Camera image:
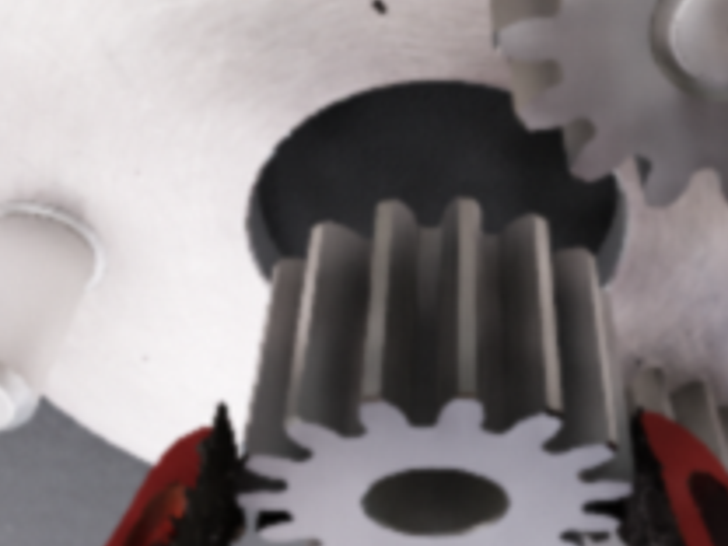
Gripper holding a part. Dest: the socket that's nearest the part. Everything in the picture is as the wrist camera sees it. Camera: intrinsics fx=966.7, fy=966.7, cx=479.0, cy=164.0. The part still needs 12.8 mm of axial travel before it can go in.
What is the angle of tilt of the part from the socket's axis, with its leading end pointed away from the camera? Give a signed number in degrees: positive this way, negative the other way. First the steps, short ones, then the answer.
Leading end at (439, 311)
20 mm back along its center line: (436, 458)
If it were straight, that would be at (438, 446)
The difference has a component of 13.3 px farther from the camera
At about 5.58 px/mm, that's 13.3 / 5.58 = 2.4 mm
Its rear end leans asin(2.4 / 20) = 7° that way, so its leading end points closer to the camera
Final answer: -7
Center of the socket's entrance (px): (439, 240)
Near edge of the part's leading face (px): (440, 193)
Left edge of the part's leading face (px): (267, 309)
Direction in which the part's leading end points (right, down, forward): [-0.01, -0.70, 0.71]
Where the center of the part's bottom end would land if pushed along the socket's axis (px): (440, 242)
